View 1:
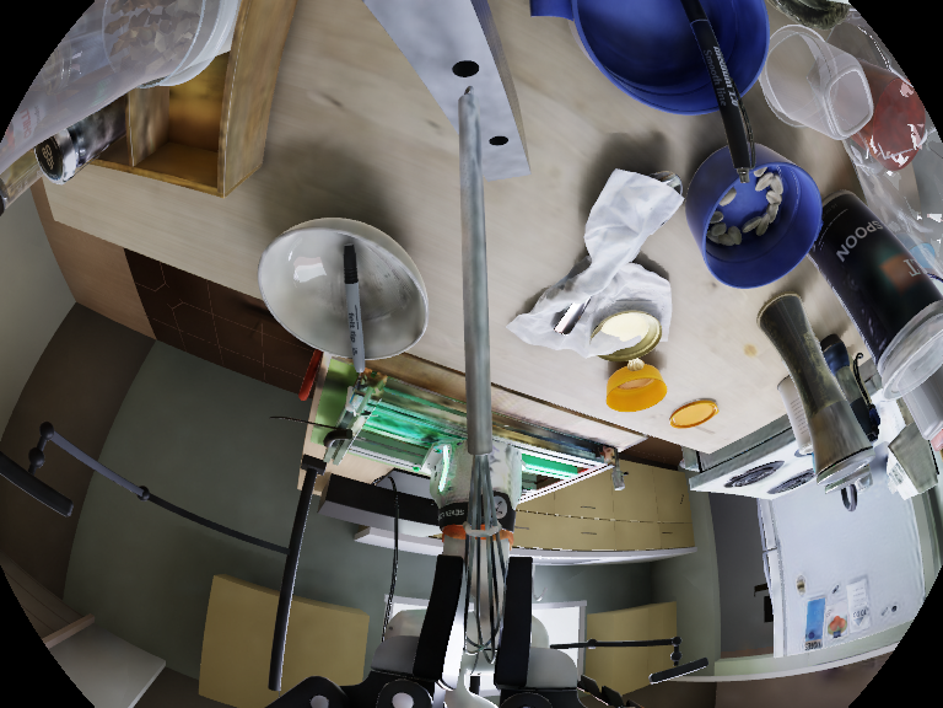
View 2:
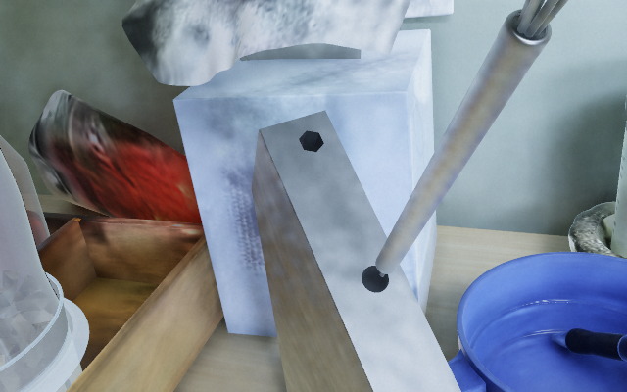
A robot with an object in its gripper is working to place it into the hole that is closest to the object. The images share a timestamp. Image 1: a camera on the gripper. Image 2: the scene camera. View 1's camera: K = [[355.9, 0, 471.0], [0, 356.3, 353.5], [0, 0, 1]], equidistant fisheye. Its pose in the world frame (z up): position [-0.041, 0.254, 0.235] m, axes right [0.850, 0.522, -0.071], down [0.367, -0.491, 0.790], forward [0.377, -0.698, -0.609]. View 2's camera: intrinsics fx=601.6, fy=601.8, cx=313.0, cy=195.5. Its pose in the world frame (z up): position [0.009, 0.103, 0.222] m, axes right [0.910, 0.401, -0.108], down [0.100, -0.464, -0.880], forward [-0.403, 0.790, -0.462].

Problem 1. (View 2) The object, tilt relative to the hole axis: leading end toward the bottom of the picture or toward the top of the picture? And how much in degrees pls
down, 1°
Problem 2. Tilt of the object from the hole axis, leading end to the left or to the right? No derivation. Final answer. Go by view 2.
right
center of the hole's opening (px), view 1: (465, 69)
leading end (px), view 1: (468, 87)
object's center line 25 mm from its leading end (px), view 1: (470, 155)
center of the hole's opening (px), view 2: (375, 278)
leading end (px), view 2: (382, 270)
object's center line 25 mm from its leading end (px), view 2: (401, 237)
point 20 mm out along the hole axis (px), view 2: (393, 257)
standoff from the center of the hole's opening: 8.3 mm
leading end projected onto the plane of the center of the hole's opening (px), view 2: (375, 278)
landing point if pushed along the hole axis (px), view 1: (465, 68)
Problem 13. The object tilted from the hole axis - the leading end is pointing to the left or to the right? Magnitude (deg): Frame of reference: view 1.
right, 3°
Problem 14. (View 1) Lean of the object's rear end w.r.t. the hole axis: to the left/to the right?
left
